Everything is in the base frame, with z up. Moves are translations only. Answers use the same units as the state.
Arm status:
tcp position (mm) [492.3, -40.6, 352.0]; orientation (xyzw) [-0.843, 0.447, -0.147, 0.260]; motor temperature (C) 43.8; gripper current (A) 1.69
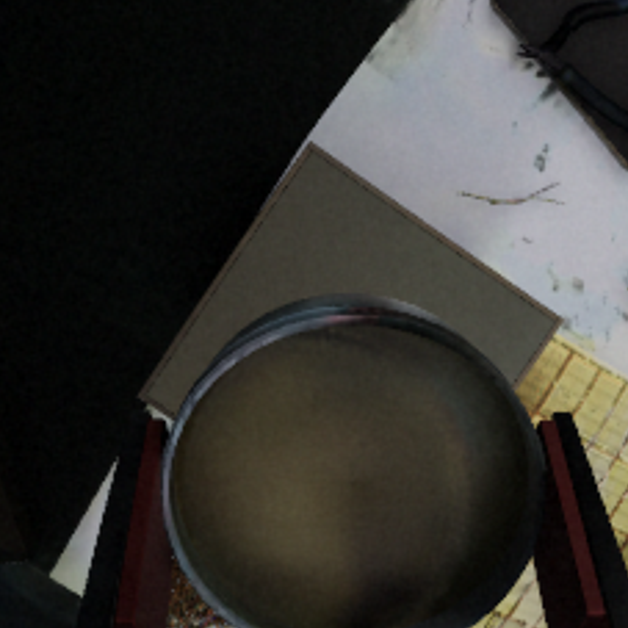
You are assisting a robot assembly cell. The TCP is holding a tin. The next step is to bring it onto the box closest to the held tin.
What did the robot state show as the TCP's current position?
[492.3, -40.6, 352.0]

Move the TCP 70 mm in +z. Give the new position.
[492.3, -40.6, 422.0]
